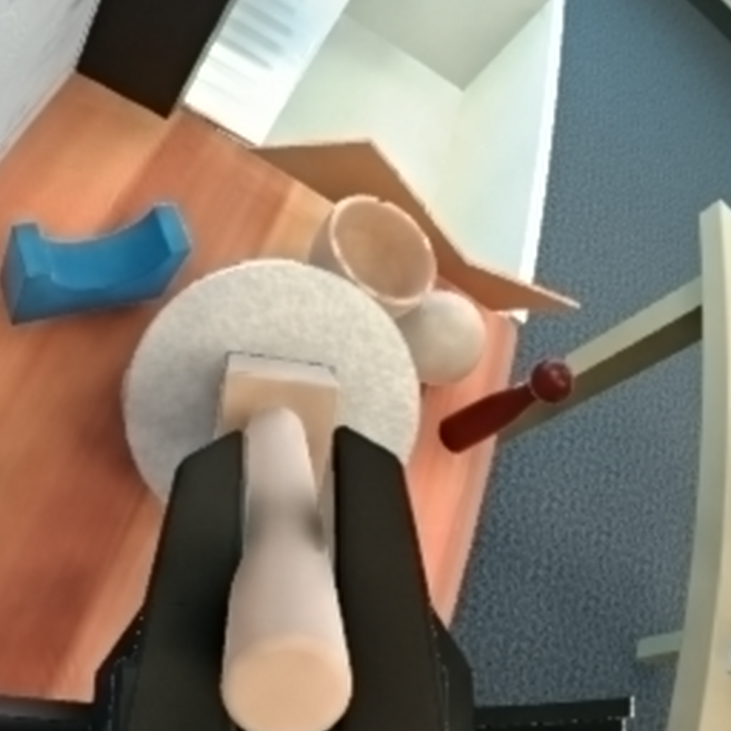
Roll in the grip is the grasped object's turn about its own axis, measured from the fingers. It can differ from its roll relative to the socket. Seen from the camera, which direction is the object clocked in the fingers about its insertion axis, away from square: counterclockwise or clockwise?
clockwise
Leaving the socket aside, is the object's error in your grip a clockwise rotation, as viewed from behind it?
Yes
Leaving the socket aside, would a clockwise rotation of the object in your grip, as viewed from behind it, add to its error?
Yes
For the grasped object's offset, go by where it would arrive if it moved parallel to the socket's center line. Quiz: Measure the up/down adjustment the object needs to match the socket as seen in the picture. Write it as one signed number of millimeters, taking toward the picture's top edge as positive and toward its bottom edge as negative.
-2 mm
